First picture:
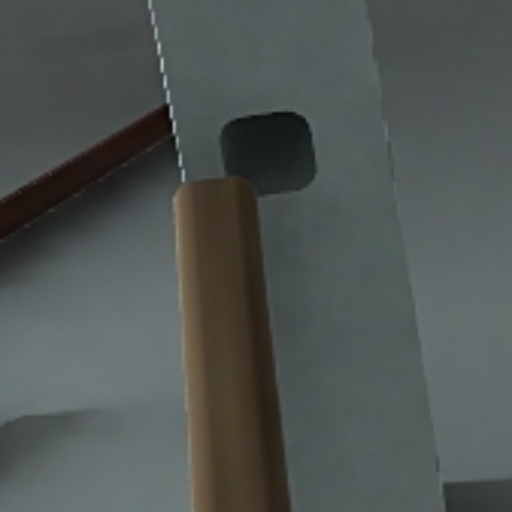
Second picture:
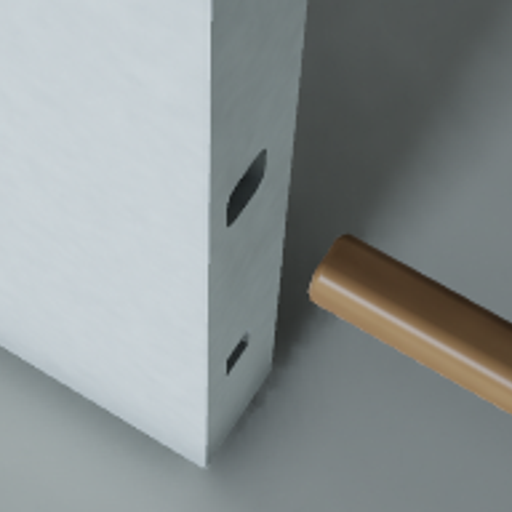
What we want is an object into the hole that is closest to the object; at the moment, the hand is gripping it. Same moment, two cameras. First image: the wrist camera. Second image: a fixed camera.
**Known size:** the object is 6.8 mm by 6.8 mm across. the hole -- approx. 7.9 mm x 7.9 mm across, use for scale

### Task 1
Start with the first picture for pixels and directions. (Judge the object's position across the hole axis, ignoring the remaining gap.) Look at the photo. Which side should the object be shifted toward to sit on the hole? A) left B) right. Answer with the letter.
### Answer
B

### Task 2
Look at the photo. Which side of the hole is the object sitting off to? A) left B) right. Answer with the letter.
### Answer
A

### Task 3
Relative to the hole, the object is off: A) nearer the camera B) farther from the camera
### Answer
A

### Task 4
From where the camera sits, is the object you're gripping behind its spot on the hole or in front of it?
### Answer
In front

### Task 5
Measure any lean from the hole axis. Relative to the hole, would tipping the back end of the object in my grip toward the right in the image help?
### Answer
No

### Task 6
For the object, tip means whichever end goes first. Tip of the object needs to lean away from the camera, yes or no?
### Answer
Yes
